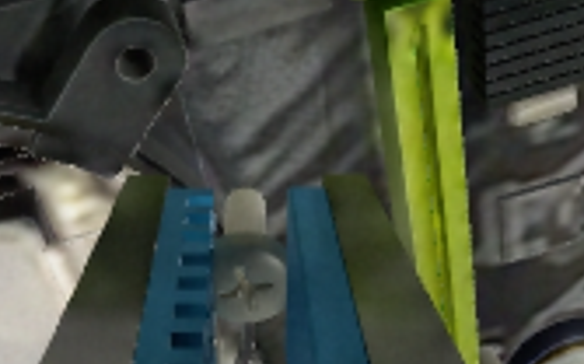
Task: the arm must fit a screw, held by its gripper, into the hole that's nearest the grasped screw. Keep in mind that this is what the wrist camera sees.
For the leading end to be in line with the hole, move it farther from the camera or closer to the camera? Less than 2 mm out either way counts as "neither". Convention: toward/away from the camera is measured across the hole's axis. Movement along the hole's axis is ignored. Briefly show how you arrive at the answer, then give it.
Leading end at [245, 203], hole at [136, 64]
Gap along the axis ≈ 24.2 mm
Pushed straight in, it lands at [202, 74]
Its miss has a component of 28.5 px farther from the camera
Scale that way ≈ 7.41 px/mm
Offset = 28.5 / 7.41 = 3.8 mm
Answer: Closer
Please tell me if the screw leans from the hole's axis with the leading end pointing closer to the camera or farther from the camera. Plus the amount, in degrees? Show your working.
If it were straight, the screw would be seen about 41° from end-on
It's seen about 29° from end-on
Its tail end leans 41 - 29 = 12° closer to the camera, so its leading end points farther from the camera
Answer: 12° farther
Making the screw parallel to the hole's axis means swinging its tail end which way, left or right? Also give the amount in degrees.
9° right
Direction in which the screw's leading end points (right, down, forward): [0.04, -0.51, 0.86]
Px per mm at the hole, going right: 8.7
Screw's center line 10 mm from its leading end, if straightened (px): [267, 271]
